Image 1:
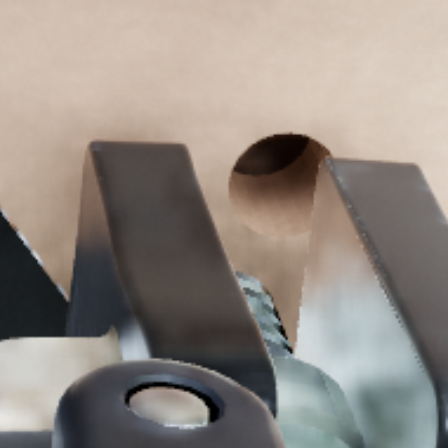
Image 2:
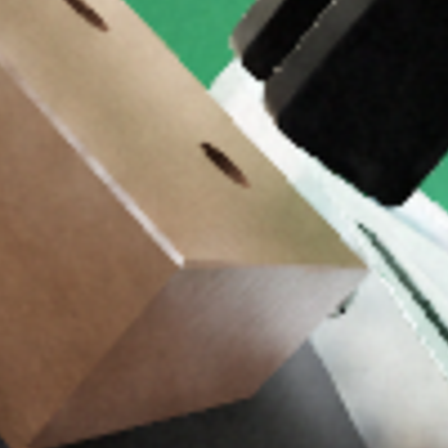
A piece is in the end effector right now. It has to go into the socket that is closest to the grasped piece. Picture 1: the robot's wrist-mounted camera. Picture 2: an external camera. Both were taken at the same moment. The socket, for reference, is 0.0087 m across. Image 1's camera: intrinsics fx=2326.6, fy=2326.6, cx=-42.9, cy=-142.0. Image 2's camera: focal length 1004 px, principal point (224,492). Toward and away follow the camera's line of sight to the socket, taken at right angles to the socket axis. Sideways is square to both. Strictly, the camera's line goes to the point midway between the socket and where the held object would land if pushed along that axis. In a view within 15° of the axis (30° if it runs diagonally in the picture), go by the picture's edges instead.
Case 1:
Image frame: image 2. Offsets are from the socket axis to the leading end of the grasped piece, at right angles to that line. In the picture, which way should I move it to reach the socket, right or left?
left
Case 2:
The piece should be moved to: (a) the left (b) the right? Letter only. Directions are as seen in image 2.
a
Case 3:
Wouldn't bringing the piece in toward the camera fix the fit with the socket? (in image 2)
No
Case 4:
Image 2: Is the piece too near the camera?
Yes
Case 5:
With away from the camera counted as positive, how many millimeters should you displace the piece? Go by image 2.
1 mm
